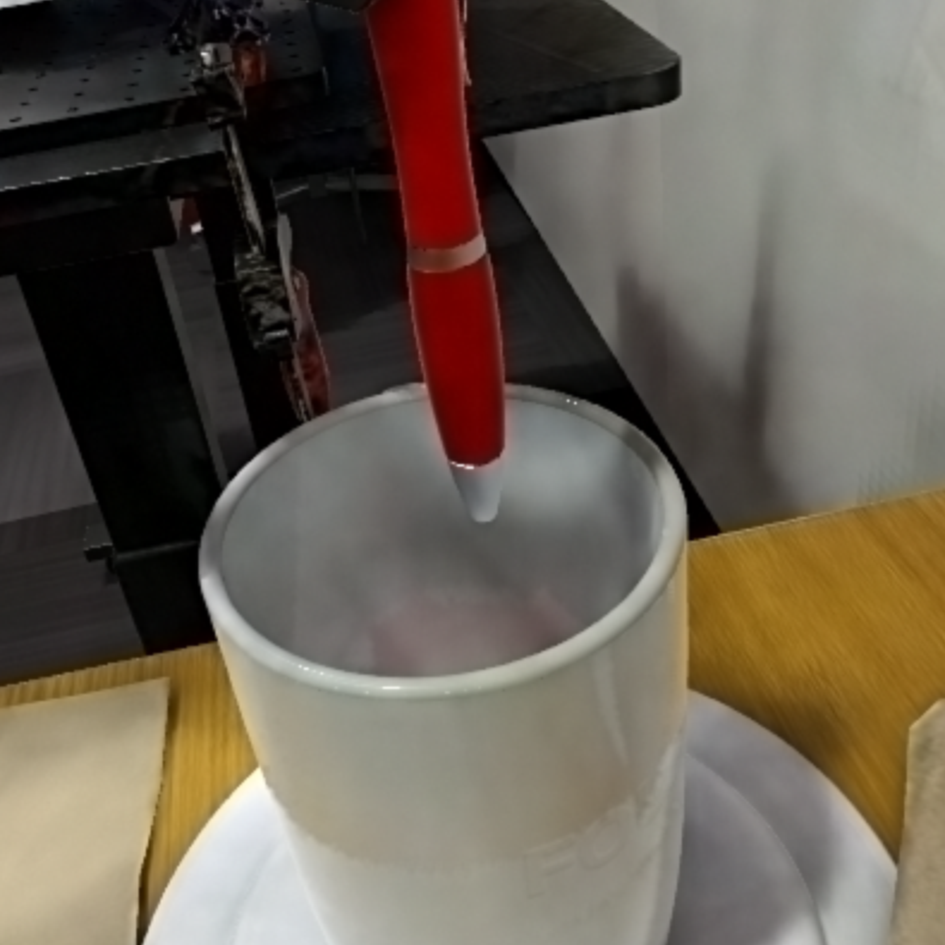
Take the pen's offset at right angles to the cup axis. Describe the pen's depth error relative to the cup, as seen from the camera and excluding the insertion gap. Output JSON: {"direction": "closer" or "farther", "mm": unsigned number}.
{"direction": "closer", "mm": 9.0}
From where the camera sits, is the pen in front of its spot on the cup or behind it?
in front
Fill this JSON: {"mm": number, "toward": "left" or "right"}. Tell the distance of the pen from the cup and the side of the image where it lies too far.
{"mm": 7.9, "toward": "right"}
